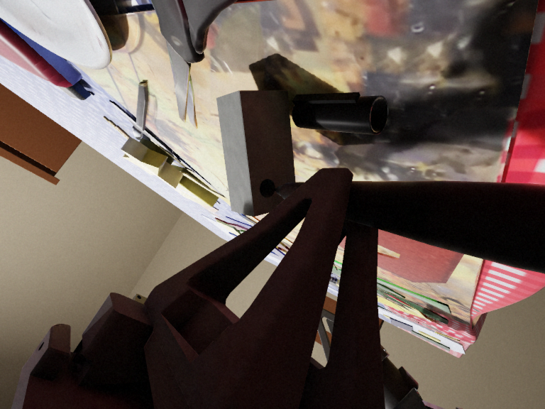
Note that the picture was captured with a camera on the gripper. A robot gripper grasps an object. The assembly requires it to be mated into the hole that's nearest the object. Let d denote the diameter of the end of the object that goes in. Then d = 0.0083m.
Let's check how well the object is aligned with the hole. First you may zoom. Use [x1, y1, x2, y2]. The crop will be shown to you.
[230, 140, 330, 240]
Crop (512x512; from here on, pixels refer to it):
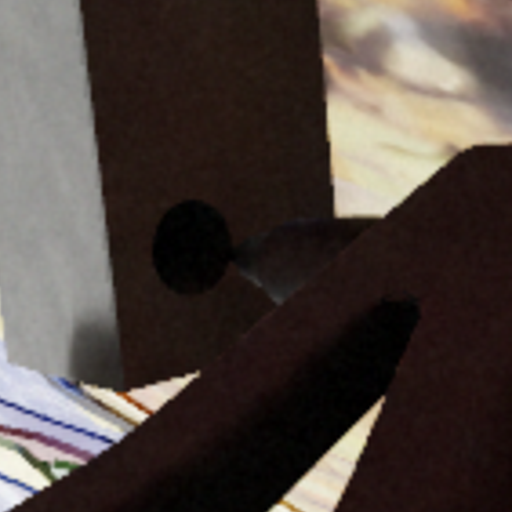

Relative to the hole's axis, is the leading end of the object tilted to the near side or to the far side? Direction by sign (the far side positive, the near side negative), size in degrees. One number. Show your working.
If it were straight, the object would be seen about 37° from end-on
It's seen about 30° from end-on
Its rear end leans 37 - 30 = 7° to the near side, so its leading end points to the far side
=> +7
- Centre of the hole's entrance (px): [192, 248]
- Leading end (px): [231, 254]
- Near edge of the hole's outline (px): [152, 243]
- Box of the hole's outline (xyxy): [152, 199, 231, 296]
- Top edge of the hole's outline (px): [198, 199]
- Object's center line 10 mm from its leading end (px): [286, 261]
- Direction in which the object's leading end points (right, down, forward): [-0.49, -0.11, 0.87]
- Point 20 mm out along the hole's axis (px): [327, 265]
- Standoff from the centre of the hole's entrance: 2.3 mm
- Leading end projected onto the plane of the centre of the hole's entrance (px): [217, 252]
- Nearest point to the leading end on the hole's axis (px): [206, 249]
